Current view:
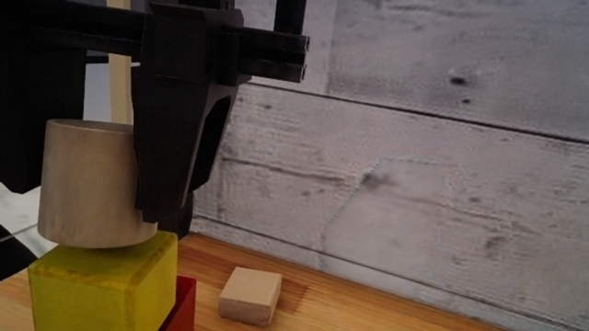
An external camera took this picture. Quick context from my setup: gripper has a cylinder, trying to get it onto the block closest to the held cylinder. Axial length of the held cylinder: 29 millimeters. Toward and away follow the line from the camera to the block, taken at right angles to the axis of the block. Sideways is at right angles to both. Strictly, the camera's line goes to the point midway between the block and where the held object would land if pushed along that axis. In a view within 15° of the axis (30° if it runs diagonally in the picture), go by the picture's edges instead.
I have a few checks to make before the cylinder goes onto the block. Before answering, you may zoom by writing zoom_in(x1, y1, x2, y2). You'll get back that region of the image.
zoom_in(0, 31, 300, 331)
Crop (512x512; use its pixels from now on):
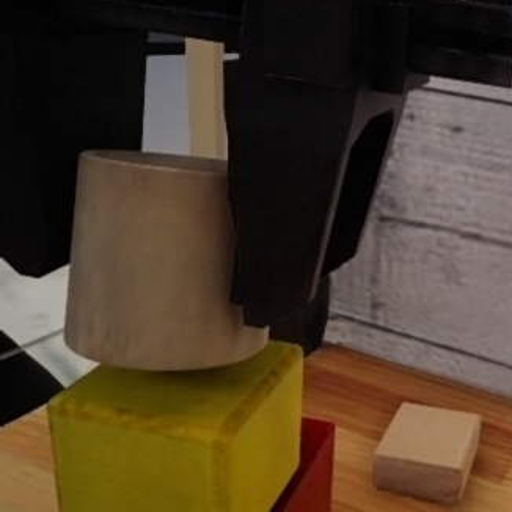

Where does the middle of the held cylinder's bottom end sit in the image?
[172, 338]

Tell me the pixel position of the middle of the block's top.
[187, 366]

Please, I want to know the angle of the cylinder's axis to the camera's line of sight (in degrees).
70.8°

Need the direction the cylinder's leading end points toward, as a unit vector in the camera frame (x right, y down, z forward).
[-0.17, 0.98, 0.12]

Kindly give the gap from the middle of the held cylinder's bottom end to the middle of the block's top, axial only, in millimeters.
6.9 mm

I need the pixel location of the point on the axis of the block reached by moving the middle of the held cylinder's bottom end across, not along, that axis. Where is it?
[186, 331]

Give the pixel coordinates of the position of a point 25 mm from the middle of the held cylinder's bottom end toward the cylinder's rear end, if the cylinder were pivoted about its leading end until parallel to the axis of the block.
[163, 191]

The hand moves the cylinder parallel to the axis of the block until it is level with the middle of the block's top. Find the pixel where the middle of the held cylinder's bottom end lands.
[174, 374]

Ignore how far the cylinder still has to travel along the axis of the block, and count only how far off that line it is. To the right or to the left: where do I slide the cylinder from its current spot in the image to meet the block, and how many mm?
To the right, 2.1 mm

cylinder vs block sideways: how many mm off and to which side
2.1 mm, left

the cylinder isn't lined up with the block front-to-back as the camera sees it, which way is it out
forward, toward the camera

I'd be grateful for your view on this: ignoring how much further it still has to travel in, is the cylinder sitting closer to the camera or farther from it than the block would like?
closer

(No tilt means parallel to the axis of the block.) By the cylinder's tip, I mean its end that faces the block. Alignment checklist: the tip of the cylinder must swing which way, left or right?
right

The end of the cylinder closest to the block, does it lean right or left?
It leans left.

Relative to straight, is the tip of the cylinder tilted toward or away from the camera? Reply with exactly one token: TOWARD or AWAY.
TOWARD

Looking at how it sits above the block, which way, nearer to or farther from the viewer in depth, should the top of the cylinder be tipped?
Toward the viewer

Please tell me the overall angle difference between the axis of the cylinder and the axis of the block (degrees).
12.8°
